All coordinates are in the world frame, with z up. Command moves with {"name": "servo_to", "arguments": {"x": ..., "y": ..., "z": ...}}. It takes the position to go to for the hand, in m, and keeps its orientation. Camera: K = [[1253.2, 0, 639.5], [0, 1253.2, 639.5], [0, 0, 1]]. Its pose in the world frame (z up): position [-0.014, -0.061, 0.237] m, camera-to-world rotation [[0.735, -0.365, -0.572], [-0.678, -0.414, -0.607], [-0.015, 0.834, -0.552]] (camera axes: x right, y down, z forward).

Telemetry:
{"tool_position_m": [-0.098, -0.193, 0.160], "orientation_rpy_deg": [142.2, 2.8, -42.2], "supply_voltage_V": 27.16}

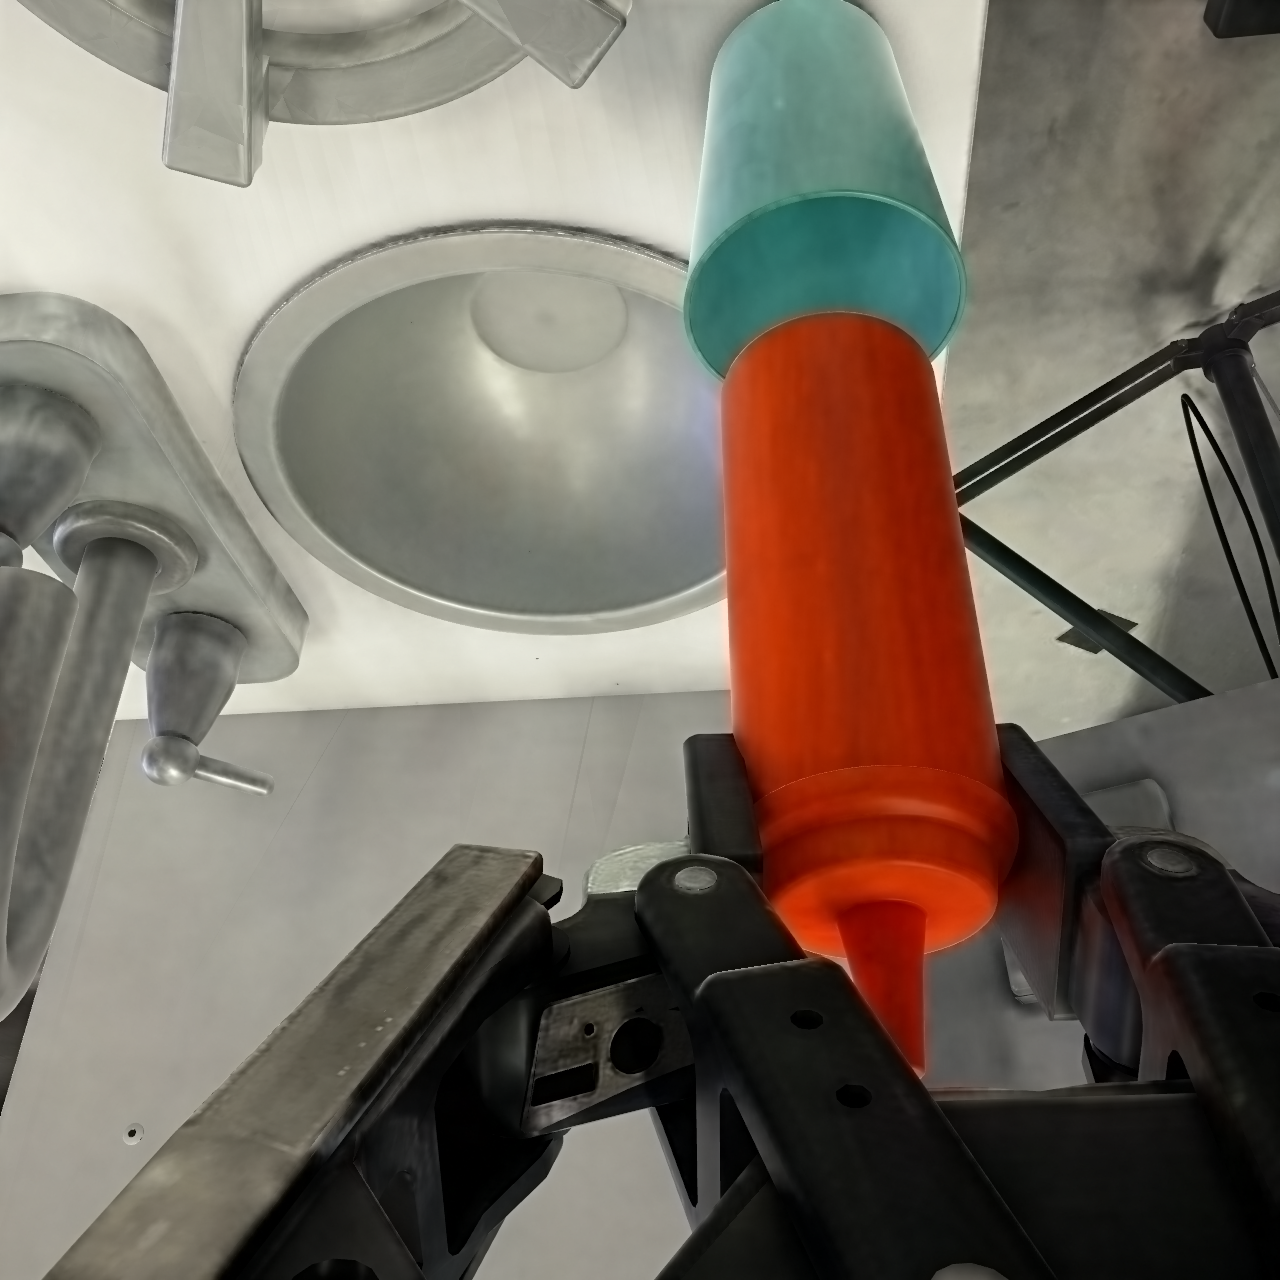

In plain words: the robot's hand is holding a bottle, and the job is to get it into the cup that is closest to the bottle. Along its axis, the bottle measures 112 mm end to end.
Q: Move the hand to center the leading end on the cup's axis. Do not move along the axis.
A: {"name": "servo_to", "arguments": {"x": -0.097, "y": -0.193, "z": 0.160}}
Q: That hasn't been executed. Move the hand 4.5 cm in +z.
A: {"name": "servo_to", "arguments": {"x": -0.098, "y": -0.193, "z": 0.205}}
